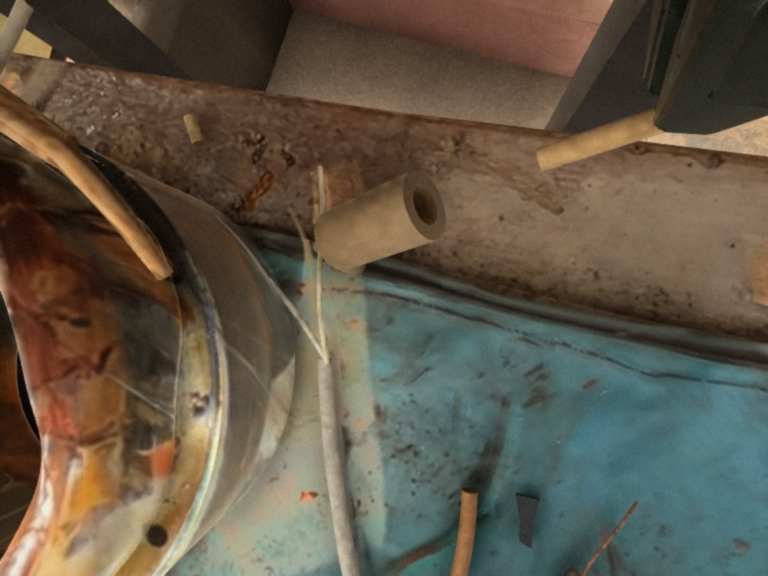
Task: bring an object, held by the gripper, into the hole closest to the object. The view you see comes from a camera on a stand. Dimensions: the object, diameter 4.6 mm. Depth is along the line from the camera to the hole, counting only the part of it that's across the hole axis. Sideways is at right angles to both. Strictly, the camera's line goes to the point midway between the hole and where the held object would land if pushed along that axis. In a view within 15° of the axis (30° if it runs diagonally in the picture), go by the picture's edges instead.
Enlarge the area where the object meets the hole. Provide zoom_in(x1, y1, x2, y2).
zoom_in(410, 20, 750, 360)
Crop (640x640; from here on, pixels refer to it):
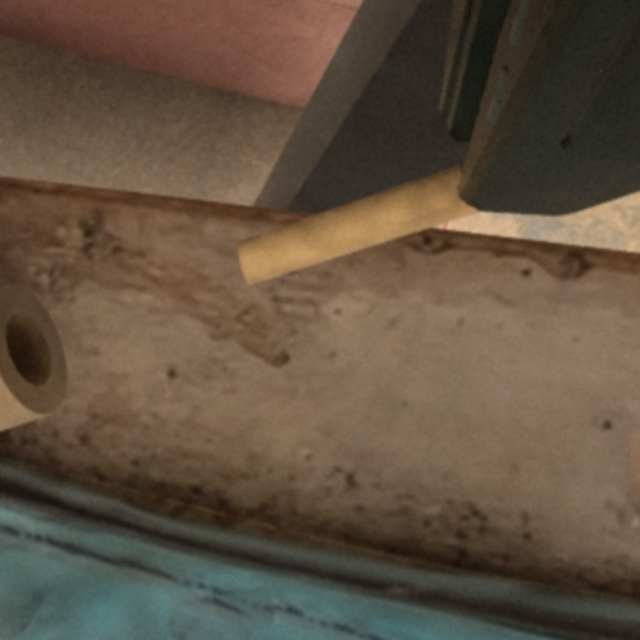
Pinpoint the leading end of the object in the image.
(244, 263)
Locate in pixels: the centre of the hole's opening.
(29, 349)
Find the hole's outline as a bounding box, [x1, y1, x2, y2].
[5, 312, 51, 386]
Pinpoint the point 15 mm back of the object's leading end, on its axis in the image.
(407, 209)
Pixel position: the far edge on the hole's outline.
(47, 342)
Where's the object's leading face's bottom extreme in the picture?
(249, 285)
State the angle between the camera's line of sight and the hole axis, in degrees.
59 deg
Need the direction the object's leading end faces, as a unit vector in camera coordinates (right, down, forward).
[-0.83, 0.18, 0.53]
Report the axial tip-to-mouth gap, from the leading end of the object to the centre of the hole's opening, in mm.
27 mm
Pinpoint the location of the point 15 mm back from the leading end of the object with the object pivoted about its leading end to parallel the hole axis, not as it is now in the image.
(403, 199)
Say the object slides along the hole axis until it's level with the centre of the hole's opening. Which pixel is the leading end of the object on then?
(29, 348)
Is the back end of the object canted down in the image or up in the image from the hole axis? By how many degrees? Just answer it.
down, 4 deg
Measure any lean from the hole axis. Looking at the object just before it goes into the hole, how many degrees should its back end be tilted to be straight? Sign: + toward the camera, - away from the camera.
+7°
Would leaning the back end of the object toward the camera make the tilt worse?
No
